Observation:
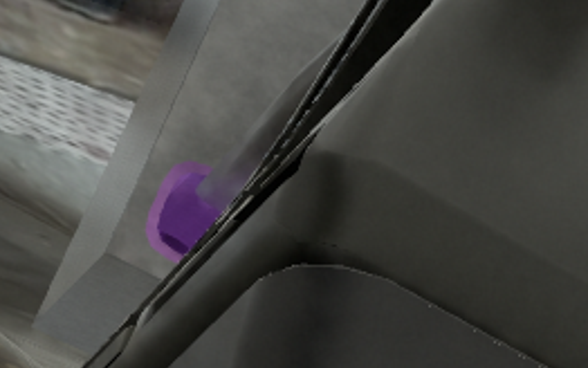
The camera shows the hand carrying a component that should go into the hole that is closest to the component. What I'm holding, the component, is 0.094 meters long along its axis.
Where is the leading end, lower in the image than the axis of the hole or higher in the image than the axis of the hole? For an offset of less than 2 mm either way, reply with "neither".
neither
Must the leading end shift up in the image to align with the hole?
No
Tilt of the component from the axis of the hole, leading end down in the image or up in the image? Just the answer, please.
Down
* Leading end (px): (222, 202)
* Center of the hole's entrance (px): (204, 219)
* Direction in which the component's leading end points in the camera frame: [-0.43, 0.46, 0.78]
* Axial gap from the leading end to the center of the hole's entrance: 0.26 cm
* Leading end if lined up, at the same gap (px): (210, 214)
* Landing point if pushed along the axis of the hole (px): (215, 208)
